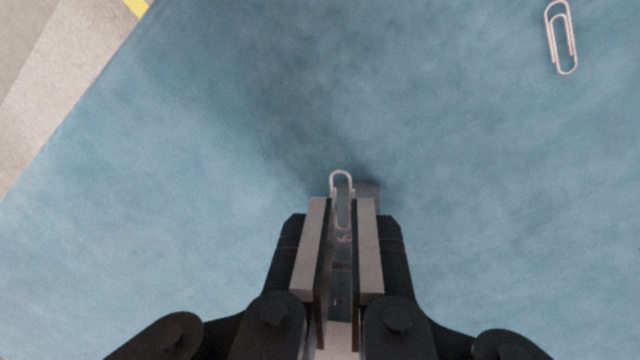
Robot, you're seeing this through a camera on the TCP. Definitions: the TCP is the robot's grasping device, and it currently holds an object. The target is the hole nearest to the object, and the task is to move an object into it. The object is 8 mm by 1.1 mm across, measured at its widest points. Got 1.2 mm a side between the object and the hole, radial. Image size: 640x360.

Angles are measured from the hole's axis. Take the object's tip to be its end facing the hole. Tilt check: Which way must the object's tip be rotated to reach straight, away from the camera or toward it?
The tip must be rotated 2° toward the camera.
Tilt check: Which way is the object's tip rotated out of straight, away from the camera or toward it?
The tip is rotated 2° away from the camera.
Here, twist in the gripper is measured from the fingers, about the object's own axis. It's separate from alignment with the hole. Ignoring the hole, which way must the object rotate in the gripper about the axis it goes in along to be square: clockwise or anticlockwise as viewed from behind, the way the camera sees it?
anticlockwise
